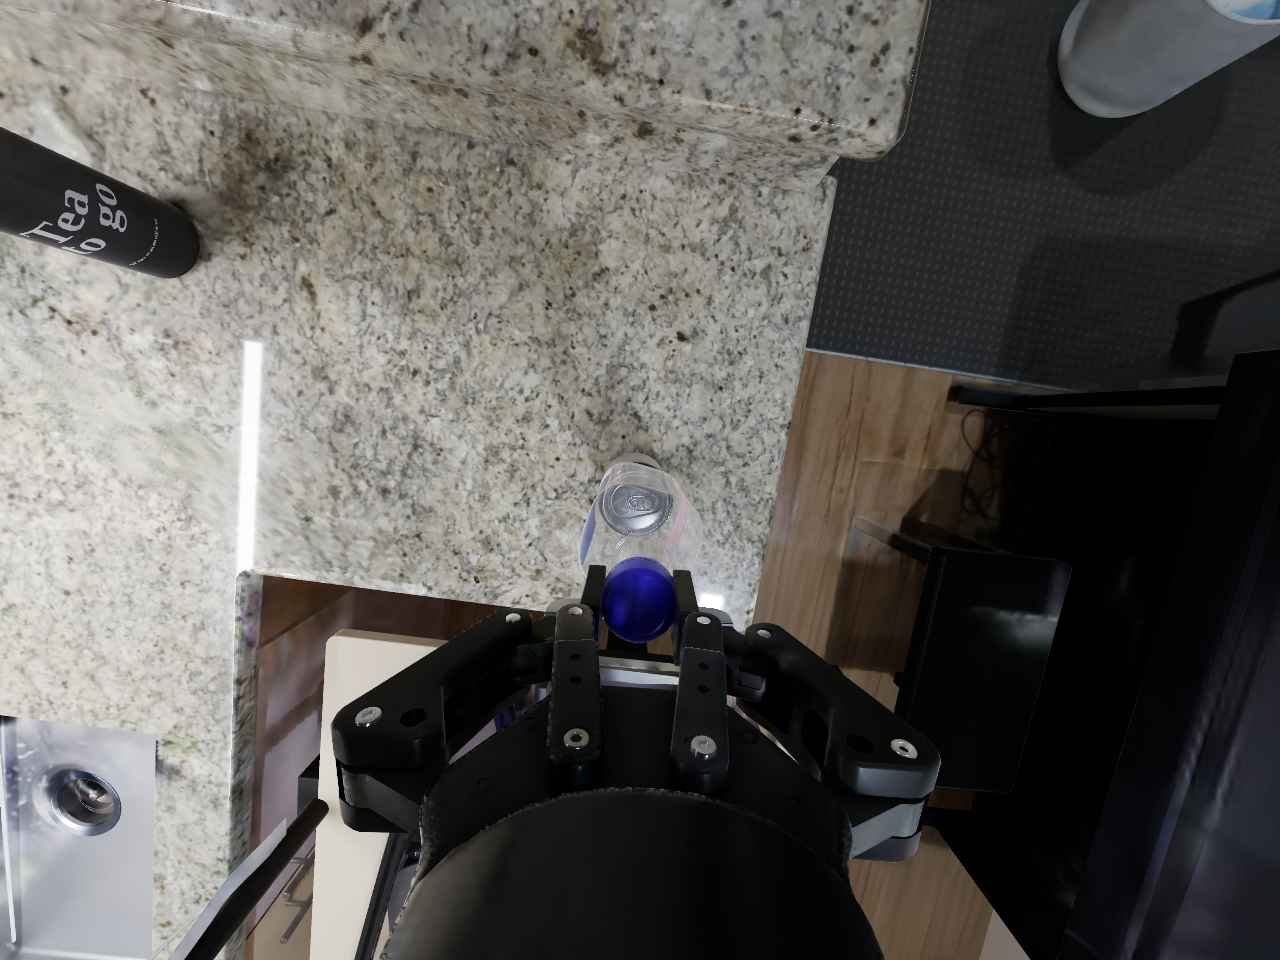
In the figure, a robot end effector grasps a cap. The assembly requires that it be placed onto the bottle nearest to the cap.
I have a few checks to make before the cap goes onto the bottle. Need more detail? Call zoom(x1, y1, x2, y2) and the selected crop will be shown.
zoom(590, 510, 710, 630)
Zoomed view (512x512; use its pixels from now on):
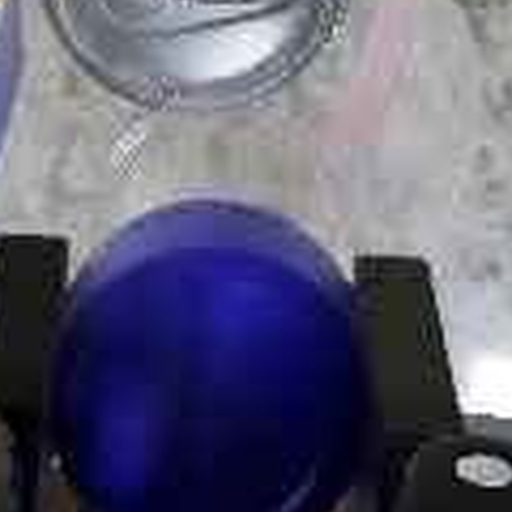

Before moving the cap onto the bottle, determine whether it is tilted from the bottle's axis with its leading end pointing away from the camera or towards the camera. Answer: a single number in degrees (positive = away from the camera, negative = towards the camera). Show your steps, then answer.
If it were straight, the cap would be seen about 22° from end-on
It's seen about 18° from end-on
Its back end leans 22 - 18 = 4° towards the camera, so its leading end points away from the camera
So: 4

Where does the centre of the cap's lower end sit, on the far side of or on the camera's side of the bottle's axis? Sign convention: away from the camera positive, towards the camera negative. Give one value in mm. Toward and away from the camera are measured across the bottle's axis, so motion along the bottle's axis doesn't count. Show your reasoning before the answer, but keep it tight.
Leading end at [210, 349], bottle at [234, 295]
Gap along the axis ≈ 10.0 mm
Pushed straight on, it lands at [208, 312]
Its miss has a component of 15.1 px away from the camera
Scale that way ≈ 9.2 px/mm
Offset = 15.1 / 9.2 = 1.6 mm
So: 1.6

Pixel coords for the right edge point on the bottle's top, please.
[356, 286]

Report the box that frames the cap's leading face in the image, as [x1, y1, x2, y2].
[56, 197, 364, 499]

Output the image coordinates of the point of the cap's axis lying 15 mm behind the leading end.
[210, 401]

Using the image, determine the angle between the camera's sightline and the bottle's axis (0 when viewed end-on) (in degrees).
20

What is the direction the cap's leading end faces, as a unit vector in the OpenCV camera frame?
[0.00, -0.08, 1.00]

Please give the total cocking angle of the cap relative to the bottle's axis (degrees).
4
